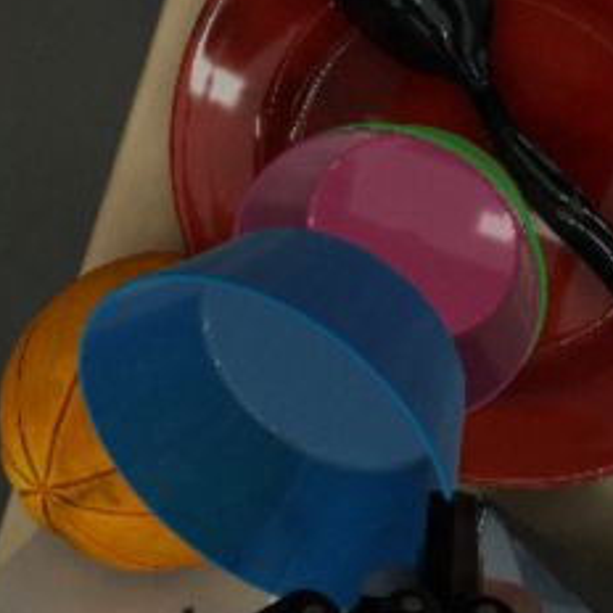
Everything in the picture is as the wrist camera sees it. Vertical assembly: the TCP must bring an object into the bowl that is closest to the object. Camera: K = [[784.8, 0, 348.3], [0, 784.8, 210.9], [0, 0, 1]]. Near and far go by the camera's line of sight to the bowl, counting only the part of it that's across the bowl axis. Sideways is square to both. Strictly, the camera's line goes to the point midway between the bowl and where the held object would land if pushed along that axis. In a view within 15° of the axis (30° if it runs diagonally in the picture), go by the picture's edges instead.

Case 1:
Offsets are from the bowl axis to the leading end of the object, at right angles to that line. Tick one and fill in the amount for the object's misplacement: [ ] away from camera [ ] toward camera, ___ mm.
Away from camera, 6.9 mm
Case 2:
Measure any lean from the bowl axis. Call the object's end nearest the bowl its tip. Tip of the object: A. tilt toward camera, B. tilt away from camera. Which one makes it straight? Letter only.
B
